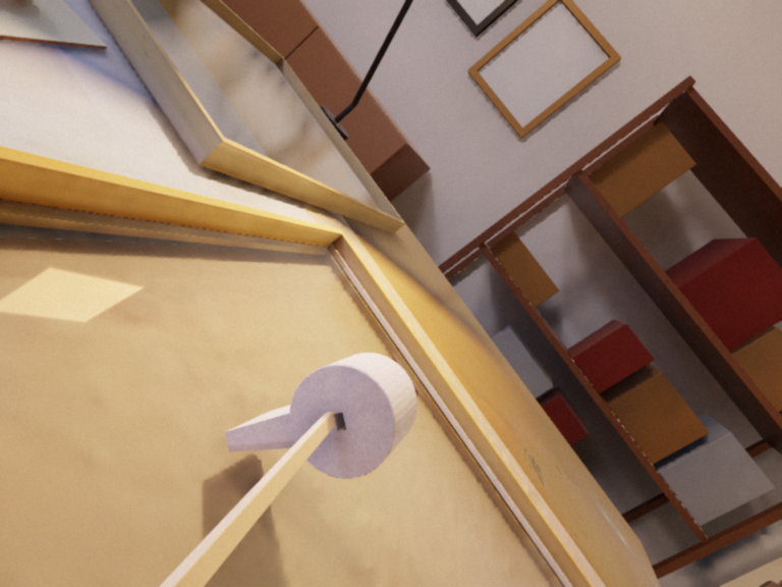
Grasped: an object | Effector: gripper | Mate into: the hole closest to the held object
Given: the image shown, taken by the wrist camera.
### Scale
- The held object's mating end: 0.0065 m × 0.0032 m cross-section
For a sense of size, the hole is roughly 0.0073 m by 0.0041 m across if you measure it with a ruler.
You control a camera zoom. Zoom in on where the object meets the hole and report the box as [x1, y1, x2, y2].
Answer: [260, 350, 370, 460]
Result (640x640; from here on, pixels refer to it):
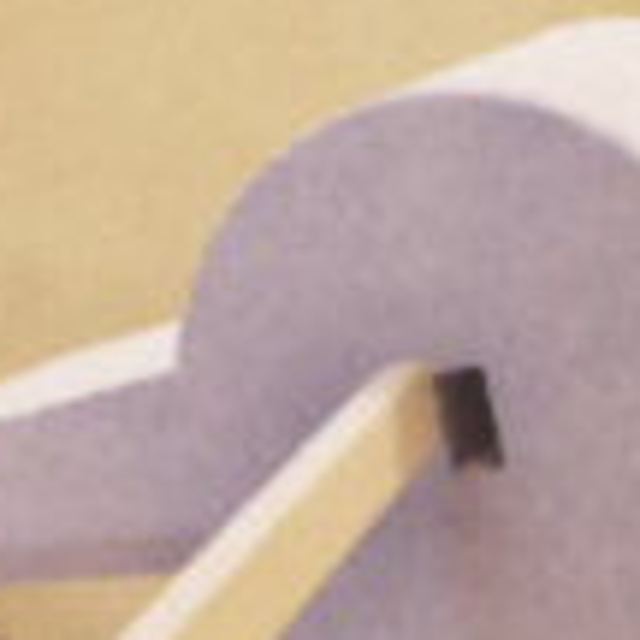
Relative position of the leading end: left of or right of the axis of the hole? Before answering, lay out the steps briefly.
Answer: Leading end at (411, 405), hole at (468, 420)
Gap along the axis ≈ 4.6 mm
Pushed straight in, it lands at (438, 387)
Its miss has a component of 29.7 px left
Scale that way ≈ 13.06 px/mm
Offset = 29.7 / 13.06 = 2.3 mm
=> left
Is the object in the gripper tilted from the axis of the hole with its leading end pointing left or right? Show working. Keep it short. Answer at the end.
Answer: Leading end at (411, 405)
30 mm back along its center line: (277, 564)
If it were straight, that would be at (200, 541)
The difference has a component of 73.7 px right
At about 15.39 px/mm, that's 73.7 / 15.39 = 4.8 mm
Its back end leans asin(4.8 / 30) = 9° that way, so its leading end points left
=> left
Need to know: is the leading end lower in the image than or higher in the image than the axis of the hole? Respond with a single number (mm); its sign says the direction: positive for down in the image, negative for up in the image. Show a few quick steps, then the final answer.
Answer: Leading end at (411, 405), hole at (468, 420)
Gap along the axis ≈ 4.6 mm
Pushed straight in, it lands at (438, 387)
Its miss has a component of 30.3 px up in the image
Scale that way ≈ 14.04 px/mm
Offset = 30.3 / 14.04 = 2.2 mm
=> -2.2
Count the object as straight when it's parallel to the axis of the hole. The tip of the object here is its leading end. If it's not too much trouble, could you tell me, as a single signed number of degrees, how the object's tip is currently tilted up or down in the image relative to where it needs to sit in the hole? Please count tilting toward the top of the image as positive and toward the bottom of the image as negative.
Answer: +2°
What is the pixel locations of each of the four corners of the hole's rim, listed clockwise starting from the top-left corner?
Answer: (430, 374), (482, 364), (506, 467), (454, 476)
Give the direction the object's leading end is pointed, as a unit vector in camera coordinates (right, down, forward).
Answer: [0.14, -0.05, 0.99]
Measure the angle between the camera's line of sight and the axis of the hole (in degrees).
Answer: 28°
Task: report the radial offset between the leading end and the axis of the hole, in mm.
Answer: 3.1 mm
